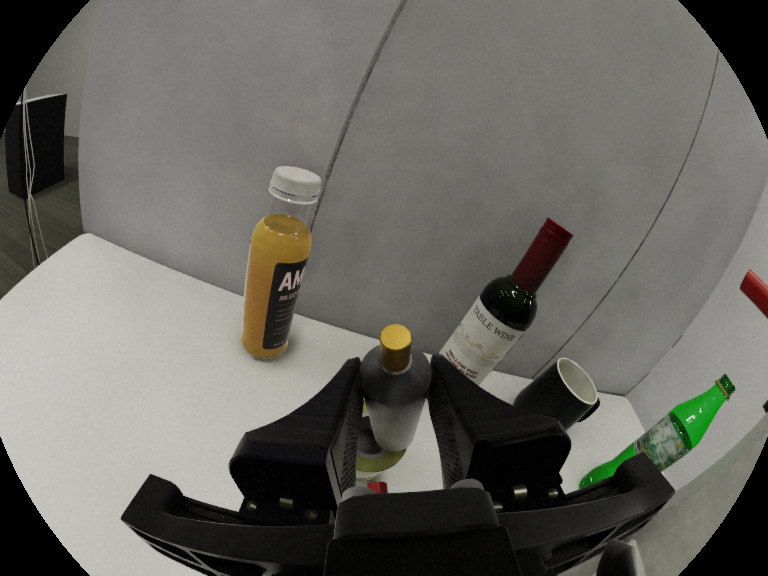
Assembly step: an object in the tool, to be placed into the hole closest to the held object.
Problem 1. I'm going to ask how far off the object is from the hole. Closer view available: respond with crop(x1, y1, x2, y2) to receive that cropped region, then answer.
crop(280, 320, 490, 530)
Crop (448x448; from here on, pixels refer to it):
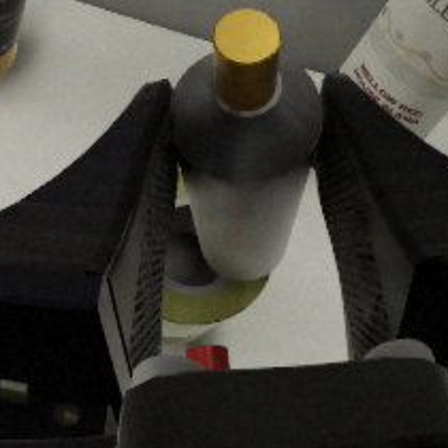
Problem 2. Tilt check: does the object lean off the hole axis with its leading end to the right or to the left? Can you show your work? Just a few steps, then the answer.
Leading end at [243, 240]
50 mm back along its center line: [244, 194]
If it were straight, that would be at [286, 195]
The difference has a component of 40.9 px to the left
At about 3.87 px/mm, that's 40.9 / 3.87 = 10.6 mm
Its rear end leans asin(10.6 / 50) = 12° that way, so its leading end points to the right
So: Right
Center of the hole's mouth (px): [193, 245]
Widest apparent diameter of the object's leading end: 87 px
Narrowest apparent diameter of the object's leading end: 80 px
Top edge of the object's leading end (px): [243, 200]
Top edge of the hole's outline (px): [194, 204]
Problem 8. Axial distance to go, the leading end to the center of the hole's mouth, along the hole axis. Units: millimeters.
Hard to tell from this far: roughly 0 to 14 mm. A closer look would help.
